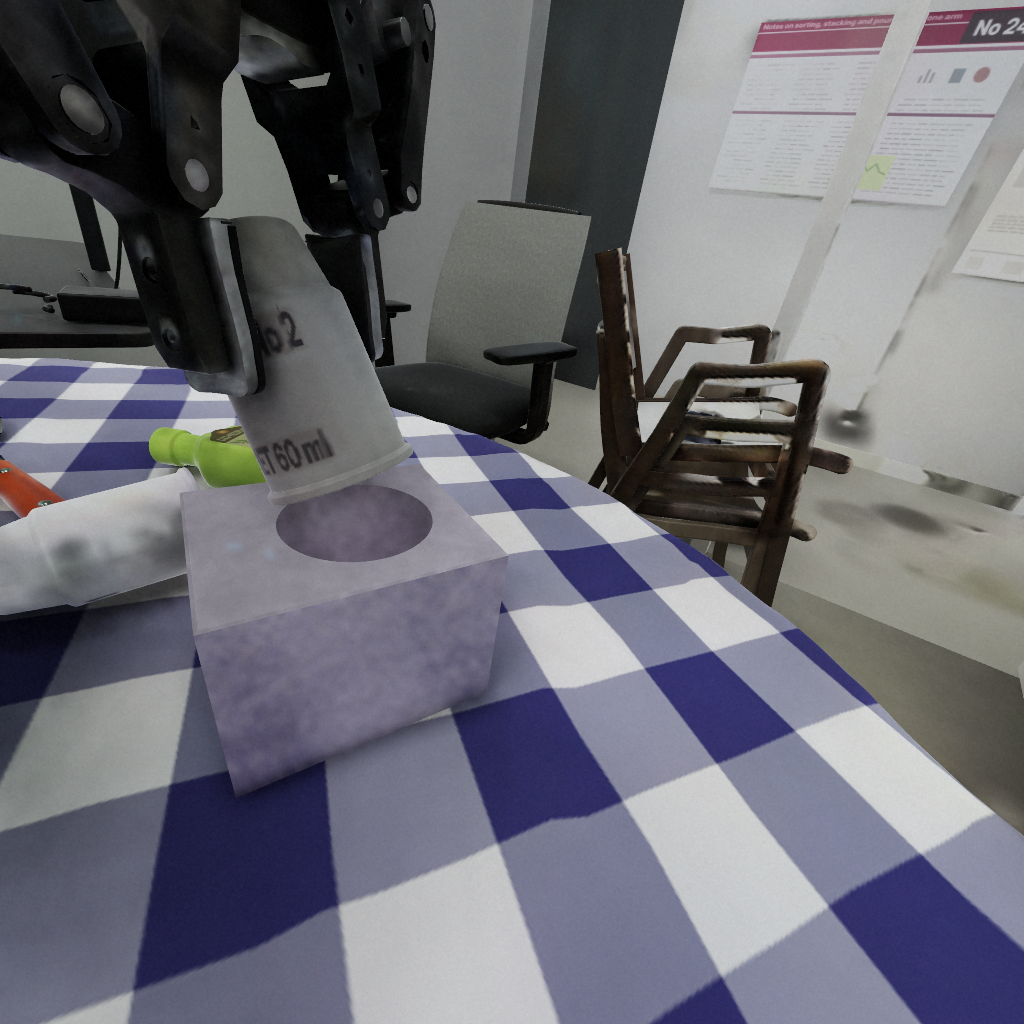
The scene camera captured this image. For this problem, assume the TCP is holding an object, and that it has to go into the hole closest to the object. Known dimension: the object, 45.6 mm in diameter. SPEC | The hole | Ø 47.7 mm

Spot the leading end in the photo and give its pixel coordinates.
[344, 475]
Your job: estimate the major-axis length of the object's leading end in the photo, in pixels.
152
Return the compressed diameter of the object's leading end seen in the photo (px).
21
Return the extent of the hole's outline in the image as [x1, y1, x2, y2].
[276, 484, 432, 561]
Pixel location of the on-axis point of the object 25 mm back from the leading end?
[311, 398]
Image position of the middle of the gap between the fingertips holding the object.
[300, 381]
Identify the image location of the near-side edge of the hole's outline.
[360, 561]
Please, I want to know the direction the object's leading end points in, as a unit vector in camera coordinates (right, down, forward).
[0.29, 0.90, 0.32]
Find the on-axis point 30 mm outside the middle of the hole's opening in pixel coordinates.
[355, 430]
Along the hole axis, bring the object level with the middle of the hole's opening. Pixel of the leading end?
[346, 510]
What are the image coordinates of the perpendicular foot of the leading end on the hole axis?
[357, 483]
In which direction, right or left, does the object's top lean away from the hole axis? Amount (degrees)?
20 deg left
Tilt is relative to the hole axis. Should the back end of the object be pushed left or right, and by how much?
Right, 20°
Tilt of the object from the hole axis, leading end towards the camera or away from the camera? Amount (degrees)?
17 deg towards
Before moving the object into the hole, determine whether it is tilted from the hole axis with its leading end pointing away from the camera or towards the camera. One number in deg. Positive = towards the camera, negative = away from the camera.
17
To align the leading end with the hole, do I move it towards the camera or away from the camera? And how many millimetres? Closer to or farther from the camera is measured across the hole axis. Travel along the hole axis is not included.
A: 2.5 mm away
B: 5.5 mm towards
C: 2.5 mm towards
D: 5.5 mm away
B
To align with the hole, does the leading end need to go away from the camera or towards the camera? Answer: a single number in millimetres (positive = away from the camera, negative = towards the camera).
-5.5
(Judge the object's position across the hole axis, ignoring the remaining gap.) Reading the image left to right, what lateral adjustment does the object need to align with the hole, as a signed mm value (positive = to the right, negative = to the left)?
+3.5 mm
